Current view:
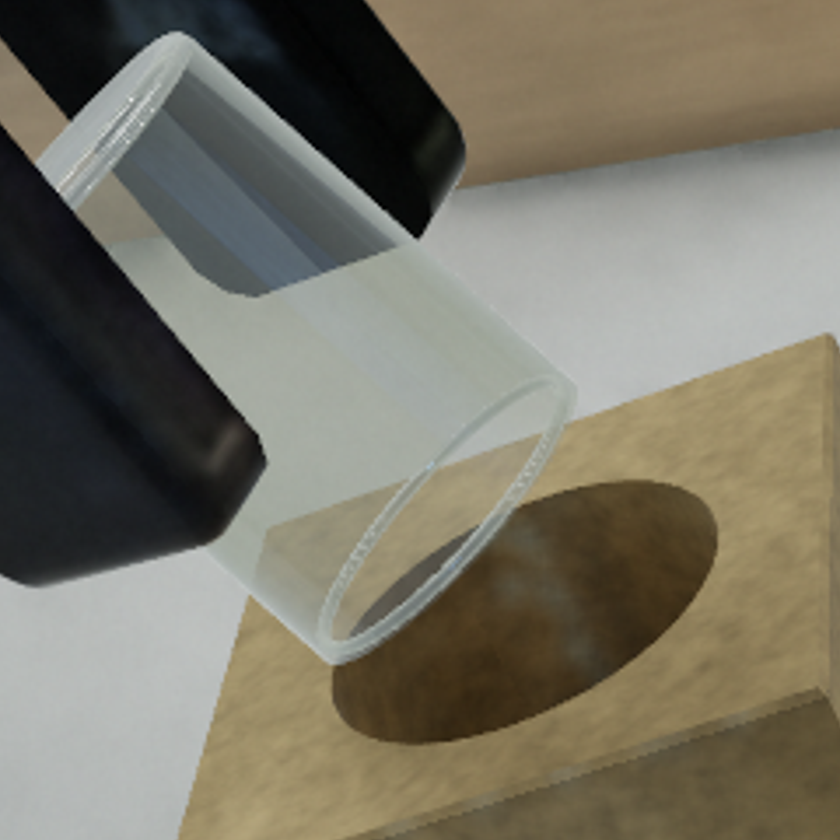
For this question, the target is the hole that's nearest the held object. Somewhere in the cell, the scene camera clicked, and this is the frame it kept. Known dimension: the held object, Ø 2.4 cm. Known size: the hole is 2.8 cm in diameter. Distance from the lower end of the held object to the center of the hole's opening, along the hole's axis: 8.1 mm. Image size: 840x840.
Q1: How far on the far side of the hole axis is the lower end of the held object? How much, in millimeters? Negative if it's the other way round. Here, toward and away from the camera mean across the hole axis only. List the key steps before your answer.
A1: Lower end at [447, 519], hole at [522, 607]
Gap along the axis ≈ 8.1 mm
Pushed straight in, it lands at [501, 619]
Its miss has a component of 0.5 px closer to the camera
Scale that way ≈ 7.05 px/mm
Offset = 0.5 / 7.05 = 0.1 mm
So: -0.1
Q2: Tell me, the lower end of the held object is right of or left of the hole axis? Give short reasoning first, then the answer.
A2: Lower end at [447, 519], hole at [522, 607]
Gap along the axis ≈ 8.1 mm
Pushed straight in, it lands at [501, 619]
Its miss has a component of 24.4 px left
Scale that way ≈ 15.19 px/mm
Offset = 24.4 / 15.19 = 1.6 mm
So: Left
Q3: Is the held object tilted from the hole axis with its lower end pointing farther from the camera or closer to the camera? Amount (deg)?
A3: Closer, 10°
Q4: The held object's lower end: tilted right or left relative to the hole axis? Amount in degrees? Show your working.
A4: Lower end at [447, 519]
30 mm back along its center line: [79, 191]
If it were straight, that would be at [222, 104]
The difference has a component of 170.6 px left
At about 16.88 px/mm, that's 170.6 / 16.88 = 10.1 mm
Its rear end leans asin(10.1 / 30) = 20° that way, so its lower end points right
So: Right, 20°
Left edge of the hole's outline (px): [334, 706]
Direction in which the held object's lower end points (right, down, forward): [0.69, 0.60, 0.42]
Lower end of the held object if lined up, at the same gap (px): [469, 507]
